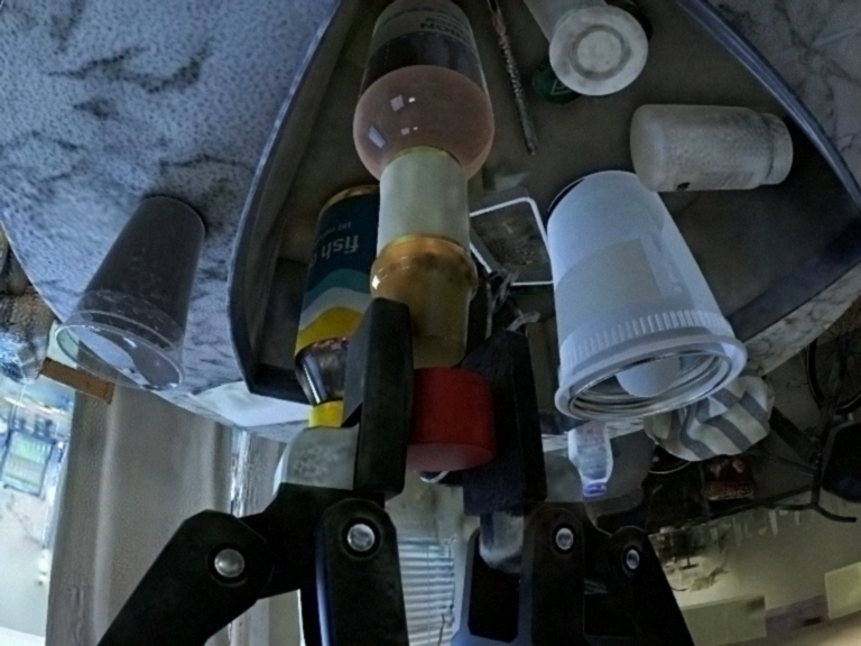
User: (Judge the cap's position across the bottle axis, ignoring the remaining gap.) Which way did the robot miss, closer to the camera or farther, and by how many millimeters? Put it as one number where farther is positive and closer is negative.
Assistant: -2.6 mm
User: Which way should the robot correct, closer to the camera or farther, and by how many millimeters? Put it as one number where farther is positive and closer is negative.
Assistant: +2.6 mm
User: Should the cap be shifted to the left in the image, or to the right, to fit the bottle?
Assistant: It should be shifted to the left.
